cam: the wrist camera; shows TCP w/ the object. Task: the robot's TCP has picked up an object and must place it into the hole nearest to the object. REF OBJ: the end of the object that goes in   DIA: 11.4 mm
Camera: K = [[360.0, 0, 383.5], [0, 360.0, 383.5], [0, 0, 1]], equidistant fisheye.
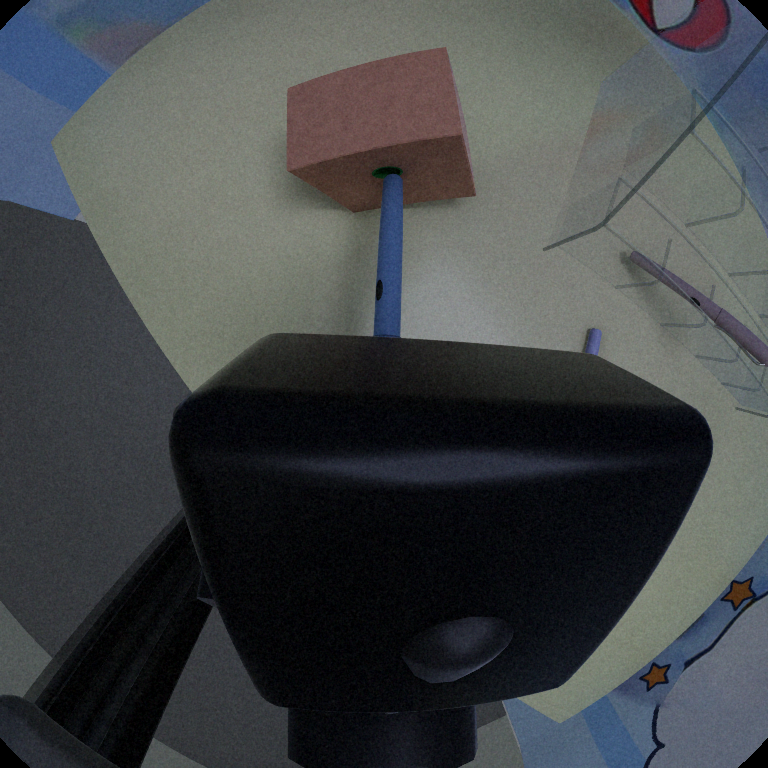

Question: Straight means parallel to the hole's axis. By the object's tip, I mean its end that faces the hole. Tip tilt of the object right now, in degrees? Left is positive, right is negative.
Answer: -5.8°

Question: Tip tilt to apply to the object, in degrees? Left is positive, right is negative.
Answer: +5.8°

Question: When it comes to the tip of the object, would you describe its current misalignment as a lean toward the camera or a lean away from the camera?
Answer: Away

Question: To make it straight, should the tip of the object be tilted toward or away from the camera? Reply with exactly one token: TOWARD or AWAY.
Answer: TOWARD

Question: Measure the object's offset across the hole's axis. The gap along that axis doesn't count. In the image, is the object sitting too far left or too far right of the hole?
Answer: Right

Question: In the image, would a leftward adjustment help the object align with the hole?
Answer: Yes

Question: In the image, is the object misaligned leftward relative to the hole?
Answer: No
